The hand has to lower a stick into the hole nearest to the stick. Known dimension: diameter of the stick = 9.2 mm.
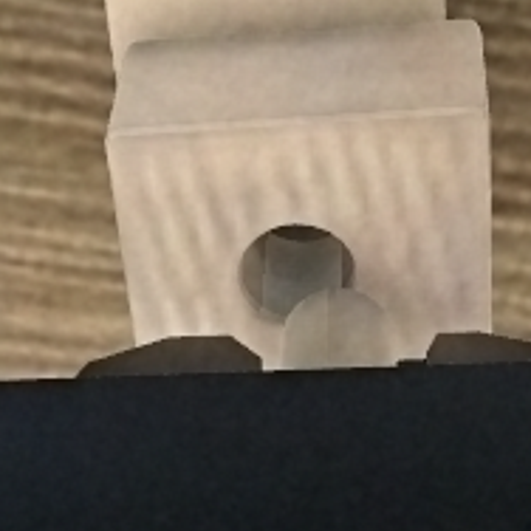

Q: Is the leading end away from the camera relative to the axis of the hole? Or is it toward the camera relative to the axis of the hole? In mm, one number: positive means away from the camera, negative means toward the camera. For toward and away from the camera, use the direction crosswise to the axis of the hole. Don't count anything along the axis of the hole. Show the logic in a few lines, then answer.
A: Leading end at [338, 338], hole at [297, 277]
Gap along the axis ≈ 3.5 mm
Pushed straight in, it lands at [338, 314]
Its miss has a component of 35.6 px away from the camera
Scale that way ≈ 9.9 px/mm
Offset = 35.6 / 9.9 = 3.6 mm
So: 3.6
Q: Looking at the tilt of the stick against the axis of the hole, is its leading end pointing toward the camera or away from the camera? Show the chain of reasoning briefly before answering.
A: Leading end at [338, 338]
10 mm back along its center line: [337, 384]
If it were straight, that would be at [335, 413]
The difference has a component of 25.9 px toward the camera
At about 10.17 px/mm, that's 25.9 / 10.17 = 2.5 mm
Its tail end leans asin(2.5 / 10) = 14° that way, so its leading end points away from the camera
So: away
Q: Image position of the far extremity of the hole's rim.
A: [295, 324]
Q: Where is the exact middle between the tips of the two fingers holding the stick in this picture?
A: [336, 465]
